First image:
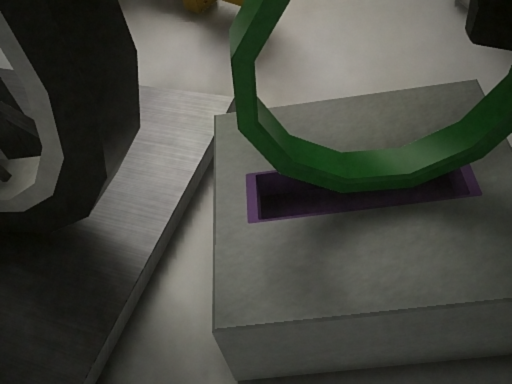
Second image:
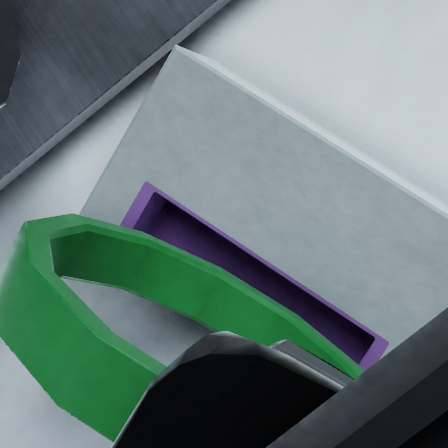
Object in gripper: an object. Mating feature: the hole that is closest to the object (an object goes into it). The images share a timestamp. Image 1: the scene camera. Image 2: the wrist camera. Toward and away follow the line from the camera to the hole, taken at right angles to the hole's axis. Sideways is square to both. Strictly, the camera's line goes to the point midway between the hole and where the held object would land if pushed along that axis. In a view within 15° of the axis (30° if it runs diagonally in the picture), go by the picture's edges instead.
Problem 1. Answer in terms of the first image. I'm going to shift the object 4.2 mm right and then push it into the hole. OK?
No. That move goes the wrong way. Swing the object's rear end 5° left, pivoting on its leading end. Move the object 4.2 mm left. Then slide it straight in.
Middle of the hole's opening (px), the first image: (357, 184)
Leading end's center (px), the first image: (372, 174)
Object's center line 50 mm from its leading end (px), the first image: (401, 15)
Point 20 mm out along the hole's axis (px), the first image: (358, 135)
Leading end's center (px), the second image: (246, 314)
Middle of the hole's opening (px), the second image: (242, 295)
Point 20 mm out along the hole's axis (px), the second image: (213, 307)
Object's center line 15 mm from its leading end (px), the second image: (230, 327)
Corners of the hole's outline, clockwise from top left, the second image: (154, 190), (375, 338), (333, 403), (117, 255)
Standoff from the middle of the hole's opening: 5.2 mm
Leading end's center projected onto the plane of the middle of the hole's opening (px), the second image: (252, 311)
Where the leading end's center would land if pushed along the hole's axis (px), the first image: (371, 186)
